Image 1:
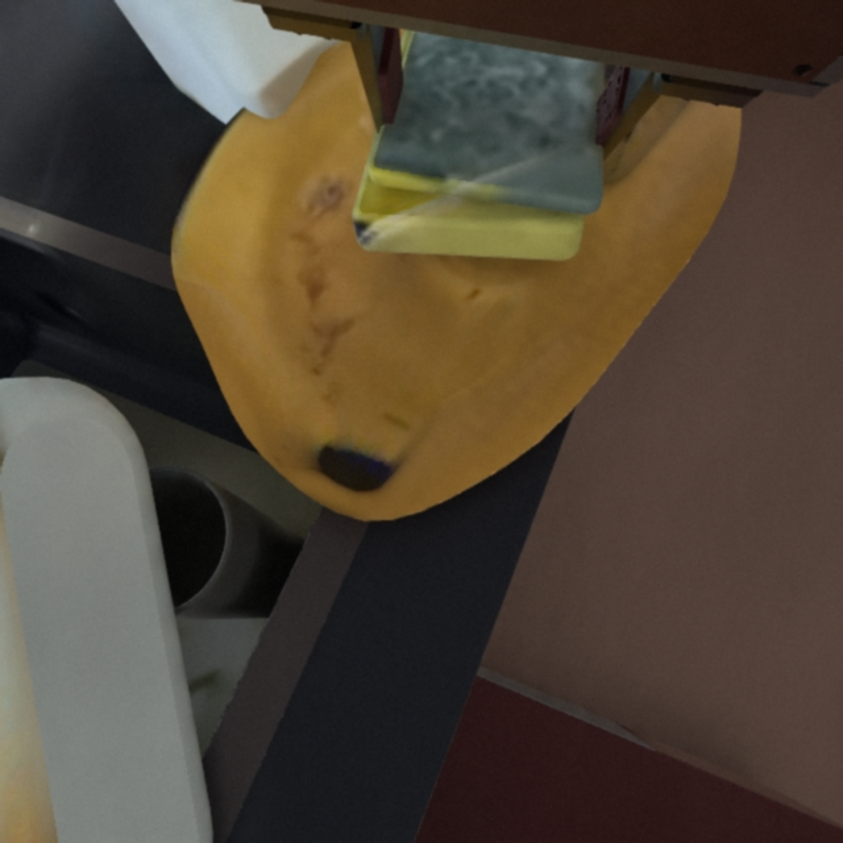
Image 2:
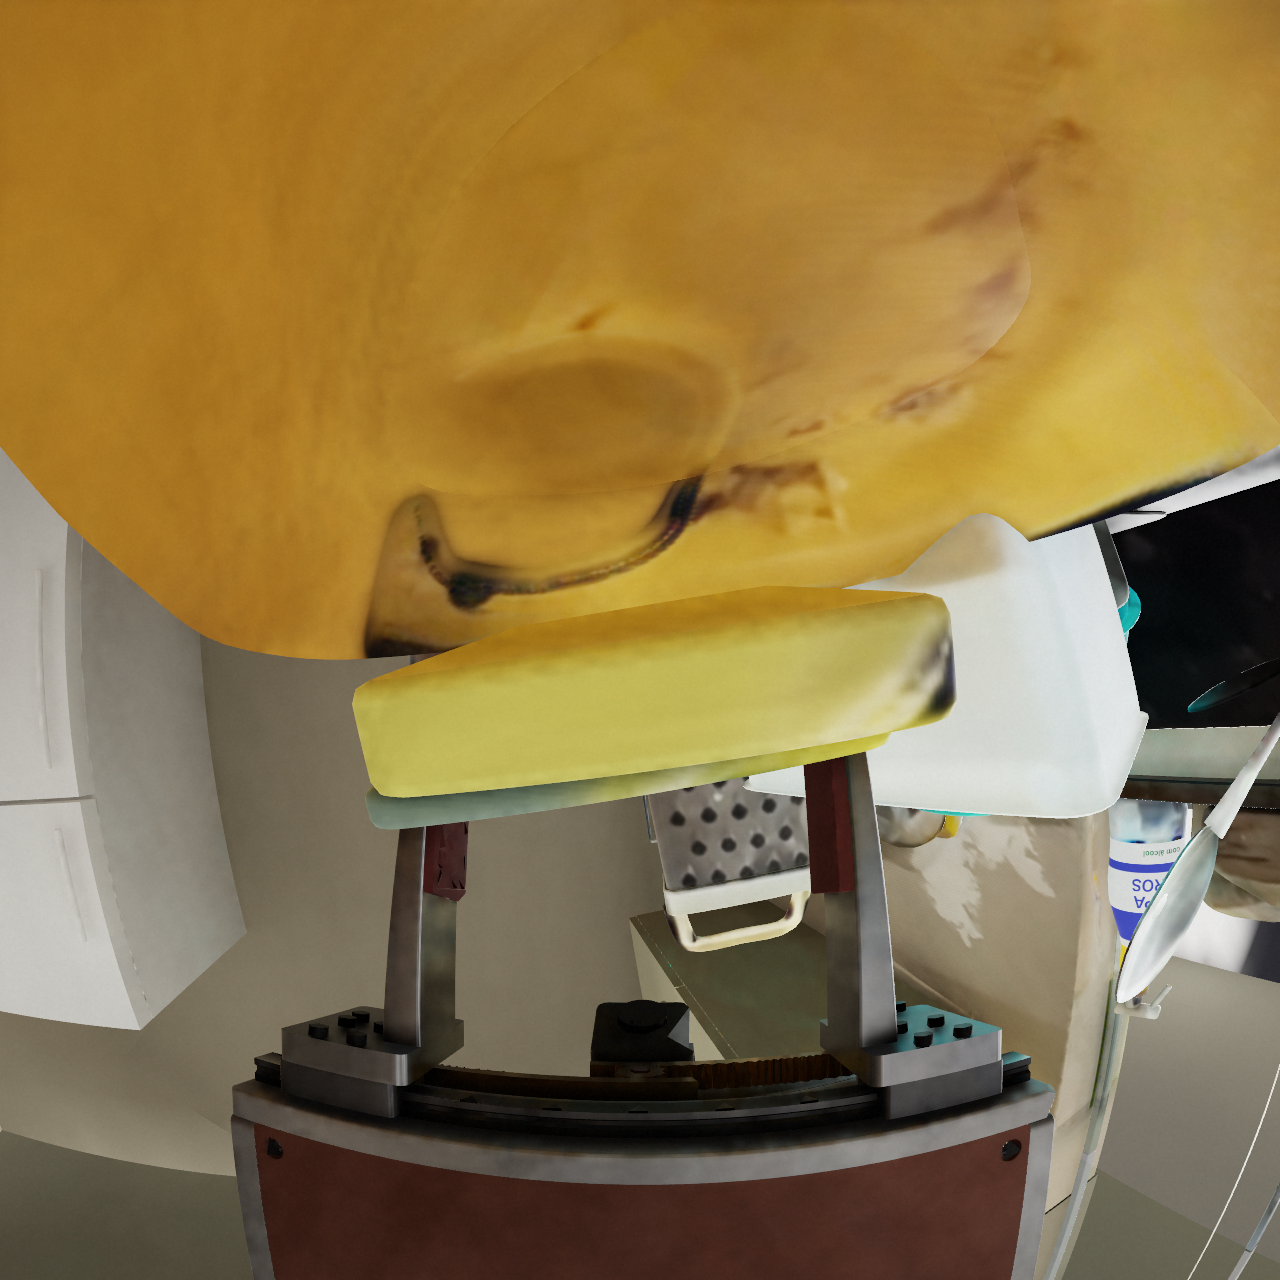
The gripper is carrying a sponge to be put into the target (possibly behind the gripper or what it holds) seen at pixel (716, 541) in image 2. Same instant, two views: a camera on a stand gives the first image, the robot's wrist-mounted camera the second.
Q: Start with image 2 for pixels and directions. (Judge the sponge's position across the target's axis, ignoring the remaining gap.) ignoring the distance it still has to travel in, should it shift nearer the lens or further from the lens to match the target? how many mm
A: nearer the lens, 14.4 mm
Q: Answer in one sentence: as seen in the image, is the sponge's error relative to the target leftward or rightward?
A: Its error is leftward.
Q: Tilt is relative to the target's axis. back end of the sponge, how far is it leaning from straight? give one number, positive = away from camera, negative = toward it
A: +10°
